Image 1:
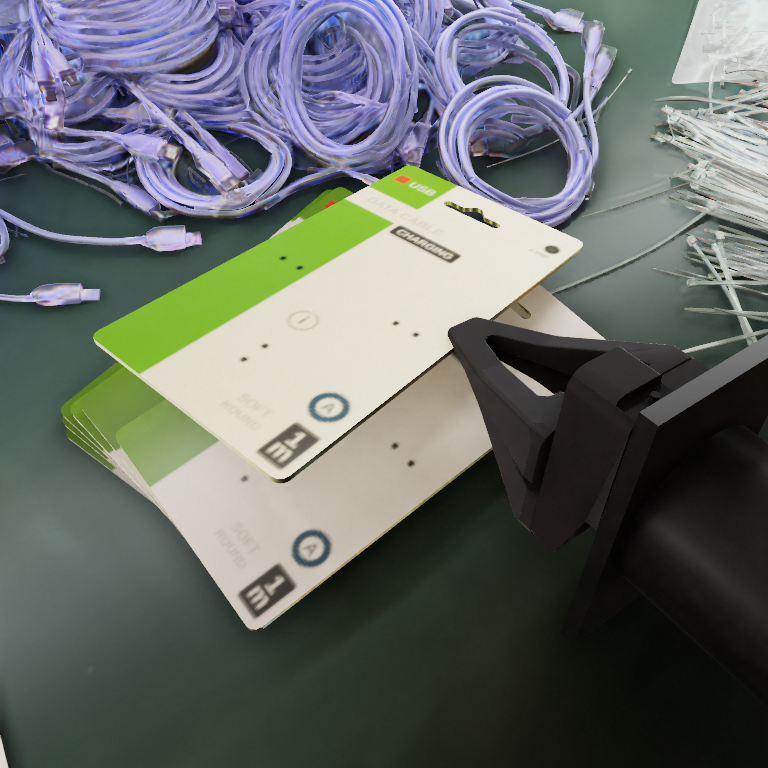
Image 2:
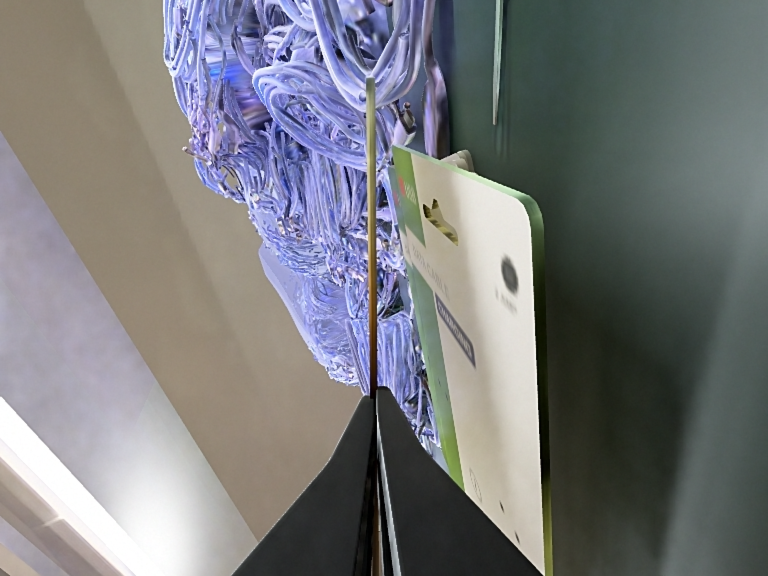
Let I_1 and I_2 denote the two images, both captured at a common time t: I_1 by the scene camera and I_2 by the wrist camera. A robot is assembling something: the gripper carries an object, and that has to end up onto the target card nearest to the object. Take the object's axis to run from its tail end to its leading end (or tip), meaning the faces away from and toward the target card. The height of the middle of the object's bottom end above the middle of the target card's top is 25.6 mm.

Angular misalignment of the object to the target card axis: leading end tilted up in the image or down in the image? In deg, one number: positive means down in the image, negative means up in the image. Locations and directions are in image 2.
+14
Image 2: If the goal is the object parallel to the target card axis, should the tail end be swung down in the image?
Yes
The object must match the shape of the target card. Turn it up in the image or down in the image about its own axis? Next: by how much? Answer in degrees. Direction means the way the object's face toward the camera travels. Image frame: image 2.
Down, 10°
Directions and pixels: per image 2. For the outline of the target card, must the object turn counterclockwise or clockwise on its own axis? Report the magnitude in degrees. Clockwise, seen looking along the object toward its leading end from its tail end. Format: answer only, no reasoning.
Clockwise, 10°
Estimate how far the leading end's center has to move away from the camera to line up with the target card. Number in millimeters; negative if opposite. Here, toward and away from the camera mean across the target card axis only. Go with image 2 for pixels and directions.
-9.1
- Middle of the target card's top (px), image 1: (371, 388)
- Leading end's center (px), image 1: (361, 288)
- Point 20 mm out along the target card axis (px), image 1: (369, 360)
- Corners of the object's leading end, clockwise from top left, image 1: (86, 340), (408, 168), (588, 245), (281, 487)
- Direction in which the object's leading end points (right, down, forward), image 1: [-0.04, 0.73, 0.68]
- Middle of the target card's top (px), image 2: (466, 423)
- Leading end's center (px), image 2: (375, 362)
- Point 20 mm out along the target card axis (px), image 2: (412, 439)
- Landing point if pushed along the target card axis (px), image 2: (437, 345)
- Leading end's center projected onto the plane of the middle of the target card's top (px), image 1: (364, 327)
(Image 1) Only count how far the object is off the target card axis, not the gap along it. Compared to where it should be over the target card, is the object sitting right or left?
left
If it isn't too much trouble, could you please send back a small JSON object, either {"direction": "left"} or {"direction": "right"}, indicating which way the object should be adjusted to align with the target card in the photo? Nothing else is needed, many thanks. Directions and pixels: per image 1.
{"direction": "right"}
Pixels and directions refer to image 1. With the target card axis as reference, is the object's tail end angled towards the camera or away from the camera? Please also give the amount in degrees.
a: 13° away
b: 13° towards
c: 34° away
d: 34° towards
a
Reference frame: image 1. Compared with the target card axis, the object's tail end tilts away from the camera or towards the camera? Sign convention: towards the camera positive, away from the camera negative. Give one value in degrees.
-13
